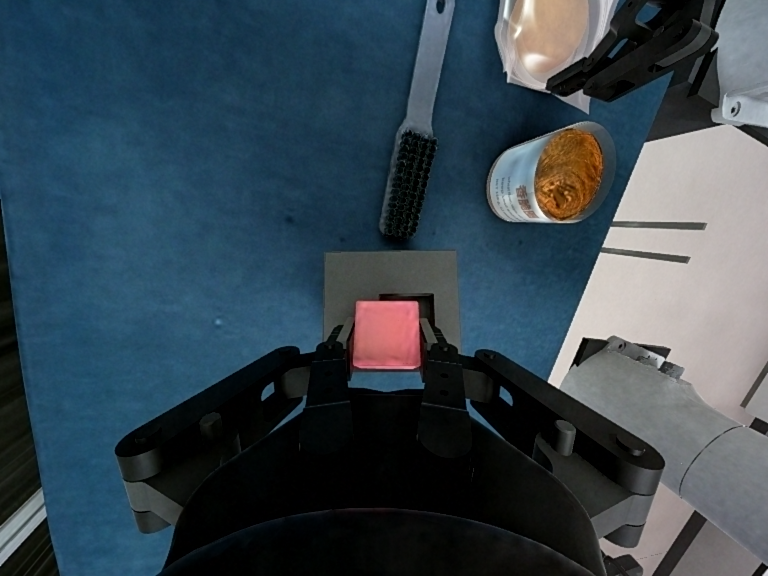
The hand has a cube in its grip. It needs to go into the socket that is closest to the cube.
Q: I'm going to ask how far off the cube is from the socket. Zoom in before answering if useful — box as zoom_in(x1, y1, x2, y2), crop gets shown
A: zoom_in(300, 270, 490, 460)
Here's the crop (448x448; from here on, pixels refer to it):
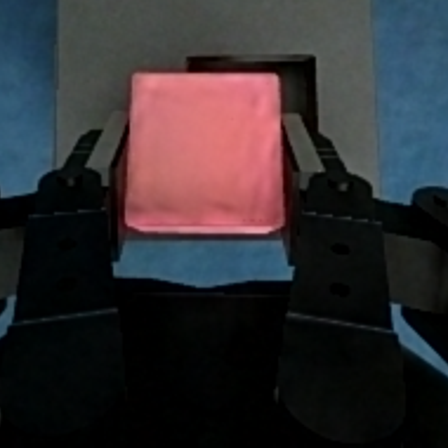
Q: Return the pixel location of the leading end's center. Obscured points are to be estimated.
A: [204, 167]
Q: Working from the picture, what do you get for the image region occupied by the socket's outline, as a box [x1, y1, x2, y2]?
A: [185, 54, 320, 189]
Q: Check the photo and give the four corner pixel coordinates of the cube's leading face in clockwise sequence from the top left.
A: [146, 107], [264, 108], [268, 233], [140, 231]
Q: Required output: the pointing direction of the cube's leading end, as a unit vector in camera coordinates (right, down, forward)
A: [0.01, 0.35, 0.94]
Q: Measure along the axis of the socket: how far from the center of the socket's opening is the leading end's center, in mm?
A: Hard to tell from nearly end-on: about 0 to 12 mm. A side view would help.
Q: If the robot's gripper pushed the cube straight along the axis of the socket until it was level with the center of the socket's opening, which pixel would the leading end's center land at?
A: [205, 166]
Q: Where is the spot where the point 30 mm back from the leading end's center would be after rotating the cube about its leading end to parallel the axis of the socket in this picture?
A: [202, 179]
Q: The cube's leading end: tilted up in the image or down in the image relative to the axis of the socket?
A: down
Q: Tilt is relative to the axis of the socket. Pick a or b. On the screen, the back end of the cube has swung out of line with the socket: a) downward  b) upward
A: b
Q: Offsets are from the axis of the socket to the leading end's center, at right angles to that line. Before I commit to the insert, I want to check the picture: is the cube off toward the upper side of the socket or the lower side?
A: It's off toward the lower side in the picture.
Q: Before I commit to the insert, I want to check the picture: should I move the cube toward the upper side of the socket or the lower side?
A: Move it toward the upper side in the picture.
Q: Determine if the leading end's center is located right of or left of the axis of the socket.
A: left
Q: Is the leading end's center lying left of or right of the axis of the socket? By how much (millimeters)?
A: left, 14.1 mm
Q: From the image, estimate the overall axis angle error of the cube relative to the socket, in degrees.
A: 13 deg
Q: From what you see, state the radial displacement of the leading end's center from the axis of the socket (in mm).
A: 19.6 mm
